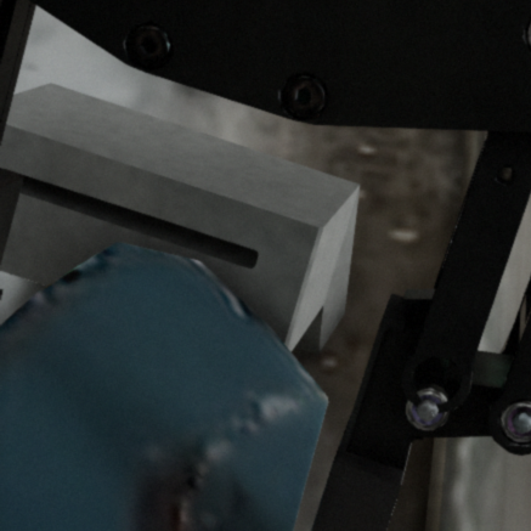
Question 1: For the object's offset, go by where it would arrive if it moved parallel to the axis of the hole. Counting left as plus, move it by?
18.2 mm

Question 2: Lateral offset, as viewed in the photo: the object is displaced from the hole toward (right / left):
Right

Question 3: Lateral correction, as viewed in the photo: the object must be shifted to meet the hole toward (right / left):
Left

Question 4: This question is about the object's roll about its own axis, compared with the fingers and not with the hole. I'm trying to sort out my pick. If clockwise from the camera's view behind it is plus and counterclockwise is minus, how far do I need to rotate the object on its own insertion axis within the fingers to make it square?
-29°

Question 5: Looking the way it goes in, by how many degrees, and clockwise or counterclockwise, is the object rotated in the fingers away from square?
It's rotated 29° clockwise away from square.

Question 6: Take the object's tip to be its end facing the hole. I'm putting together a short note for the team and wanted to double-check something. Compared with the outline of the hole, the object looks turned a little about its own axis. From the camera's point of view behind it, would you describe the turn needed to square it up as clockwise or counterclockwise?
Counterclockwise

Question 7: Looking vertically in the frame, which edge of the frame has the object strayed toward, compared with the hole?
The bottom edge
